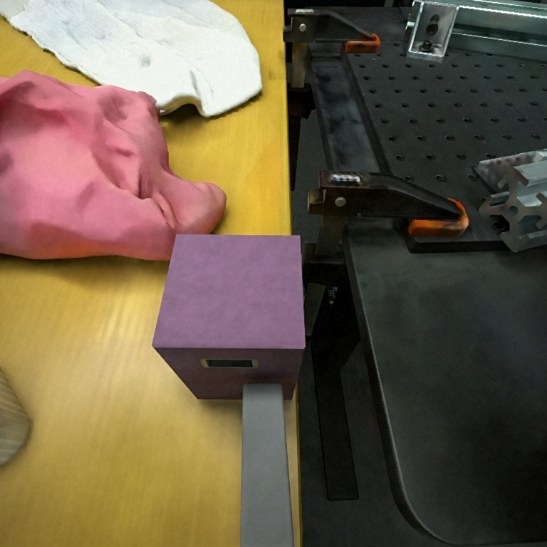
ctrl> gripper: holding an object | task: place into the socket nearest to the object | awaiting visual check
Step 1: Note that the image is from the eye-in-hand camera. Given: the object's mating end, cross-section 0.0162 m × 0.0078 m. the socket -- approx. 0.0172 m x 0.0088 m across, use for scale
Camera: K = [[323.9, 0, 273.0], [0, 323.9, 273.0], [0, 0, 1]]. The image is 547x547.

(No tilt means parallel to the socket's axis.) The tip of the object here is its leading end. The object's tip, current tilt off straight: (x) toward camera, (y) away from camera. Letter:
y
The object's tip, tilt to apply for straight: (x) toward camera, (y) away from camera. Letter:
x
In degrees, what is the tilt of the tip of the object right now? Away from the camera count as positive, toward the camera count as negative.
+16°
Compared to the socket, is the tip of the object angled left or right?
Left.
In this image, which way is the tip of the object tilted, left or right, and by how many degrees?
Left, 2 degrees
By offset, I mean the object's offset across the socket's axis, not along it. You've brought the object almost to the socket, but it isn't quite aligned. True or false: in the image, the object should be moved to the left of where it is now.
True
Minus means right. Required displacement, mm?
13.4 mm
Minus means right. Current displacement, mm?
-13.4 mm
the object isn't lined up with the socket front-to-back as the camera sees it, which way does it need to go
forward, toward the camera
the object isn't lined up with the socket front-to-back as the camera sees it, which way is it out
back, away from the camera
